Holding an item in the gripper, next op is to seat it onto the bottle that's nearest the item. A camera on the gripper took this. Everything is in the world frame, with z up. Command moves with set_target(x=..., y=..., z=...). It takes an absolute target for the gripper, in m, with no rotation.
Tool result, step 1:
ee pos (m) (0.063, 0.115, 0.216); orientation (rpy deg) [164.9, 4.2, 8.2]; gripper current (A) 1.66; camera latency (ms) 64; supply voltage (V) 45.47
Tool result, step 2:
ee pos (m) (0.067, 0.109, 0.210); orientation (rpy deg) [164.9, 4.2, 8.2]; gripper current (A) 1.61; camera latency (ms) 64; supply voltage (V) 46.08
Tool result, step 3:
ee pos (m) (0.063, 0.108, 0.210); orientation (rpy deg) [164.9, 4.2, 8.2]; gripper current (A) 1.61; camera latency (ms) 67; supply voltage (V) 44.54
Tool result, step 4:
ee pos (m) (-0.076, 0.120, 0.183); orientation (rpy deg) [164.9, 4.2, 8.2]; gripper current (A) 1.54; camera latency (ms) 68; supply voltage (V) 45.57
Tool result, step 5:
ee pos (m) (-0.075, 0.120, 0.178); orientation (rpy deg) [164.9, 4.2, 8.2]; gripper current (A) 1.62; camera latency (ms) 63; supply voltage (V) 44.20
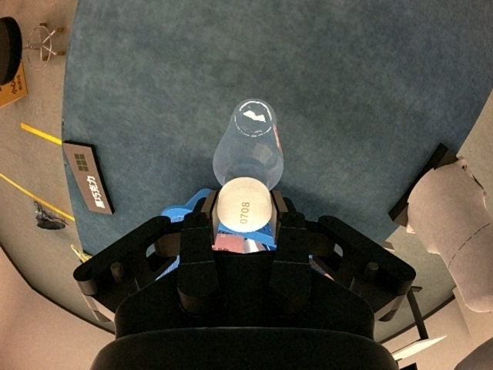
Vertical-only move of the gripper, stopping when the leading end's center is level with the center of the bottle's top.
set_target(x=-0.075, y=0.120, z=0.174)
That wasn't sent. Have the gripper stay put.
set_target(x=-0.075, y=0.120, z=0.178)
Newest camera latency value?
63 ms
